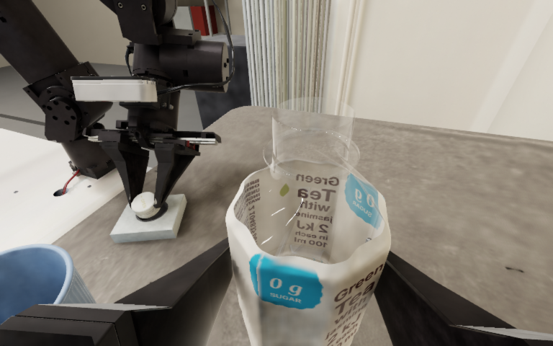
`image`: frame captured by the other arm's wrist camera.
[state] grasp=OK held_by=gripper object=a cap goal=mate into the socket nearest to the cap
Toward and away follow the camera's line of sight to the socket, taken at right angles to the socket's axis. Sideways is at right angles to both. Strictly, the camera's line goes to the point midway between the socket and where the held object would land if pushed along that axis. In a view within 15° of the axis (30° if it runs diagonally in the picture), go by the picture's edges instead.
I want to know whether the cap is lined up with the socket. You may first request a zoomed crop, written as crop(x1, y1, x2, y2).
crop(100, 150, 200, 250)
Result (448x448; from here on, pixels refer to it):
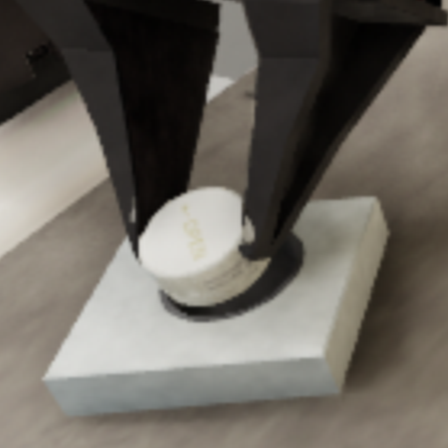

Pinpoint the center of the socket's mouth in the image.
(233, 271)

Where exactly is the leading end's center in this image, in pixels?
(218, 259)

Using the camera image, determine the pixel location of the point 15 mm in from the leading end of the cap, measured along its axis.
(193, 230)

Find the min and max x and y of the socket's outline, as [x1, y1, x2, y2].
[167, 229, 297, 316]

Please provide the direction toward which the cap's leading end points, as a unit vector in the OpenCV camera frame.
[0.05, 0.64, 0.77]

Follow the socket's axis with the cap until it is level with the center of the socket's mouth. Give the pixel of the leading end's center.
(224, 272)

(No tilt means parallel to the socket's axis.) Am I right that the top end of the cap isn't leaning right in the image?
Yes

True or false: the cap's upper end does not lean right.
true

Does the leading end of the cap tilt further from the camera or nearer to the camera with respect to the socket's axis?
further

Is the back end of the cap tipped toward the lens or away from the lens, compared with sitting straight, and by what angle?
Toward the lens, 10.7°
